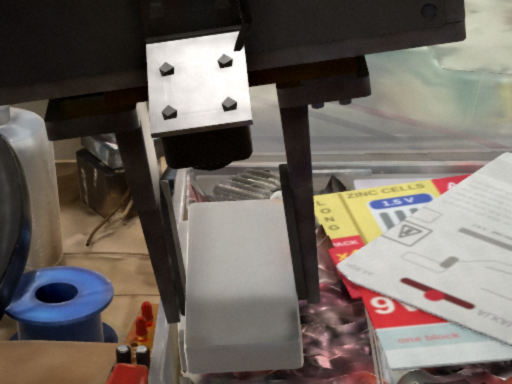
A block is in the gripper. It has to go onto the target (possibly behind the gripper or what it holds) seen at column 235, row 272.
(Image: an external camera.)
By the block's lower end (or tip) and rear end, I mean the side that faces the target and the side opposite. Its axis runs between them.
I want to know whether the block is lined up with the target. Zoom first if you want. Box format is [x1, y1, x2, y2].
[130, 94, 420, 384]
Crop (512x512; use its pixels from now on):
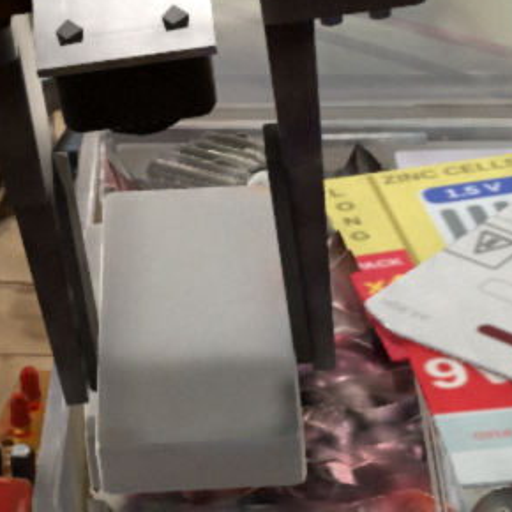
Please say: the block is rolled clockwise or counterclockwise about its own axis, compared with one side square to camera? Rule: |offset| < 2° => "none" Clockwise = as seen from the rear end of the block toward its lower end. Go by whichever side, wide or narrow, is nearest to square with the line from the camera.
none
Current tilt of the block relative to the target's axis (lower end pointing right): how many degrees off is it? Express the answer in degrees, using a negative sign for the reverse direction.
0
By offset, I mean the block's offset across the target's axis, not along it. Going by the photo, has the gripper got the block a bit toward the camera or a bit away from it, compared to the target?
A bit toward the camera, 30 mm.
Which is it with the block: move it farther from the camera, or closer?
Move it farther from the camera, 30 mm.
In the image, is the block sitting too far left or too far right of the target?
Right
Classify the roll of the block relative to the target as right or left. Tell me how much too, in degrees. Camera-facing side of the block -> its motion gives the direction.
Left, 1°
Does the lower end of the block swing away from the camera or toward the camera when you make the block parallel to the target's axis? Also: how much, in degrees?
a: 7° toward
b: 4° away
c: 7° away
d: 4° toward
d
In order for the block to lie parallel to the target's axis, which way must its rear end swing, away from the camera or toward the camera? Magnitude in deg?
Away, 4°
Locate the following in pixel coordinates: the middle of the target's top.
(186, 314)
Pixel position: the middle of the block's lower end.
(200, 350)
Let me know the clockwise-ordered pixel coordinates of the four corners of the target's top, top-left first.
(81, 219), (280, 209), (307, 425), (79, 436)
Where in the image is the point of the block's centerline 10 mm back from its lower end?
(197, 305)
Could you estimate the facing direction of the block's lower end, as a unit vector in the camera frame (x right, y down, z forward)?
[0.04, 0.86, 0.51]
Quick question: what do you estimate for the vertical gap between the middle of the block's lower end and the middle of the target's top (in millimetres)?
10 mm
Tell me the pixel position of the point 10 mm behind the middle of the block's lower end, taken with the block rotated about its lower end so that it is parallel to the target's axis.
(198, 303)
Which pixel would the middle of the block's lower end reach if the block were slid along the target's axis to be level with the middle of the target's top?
(201, 395)
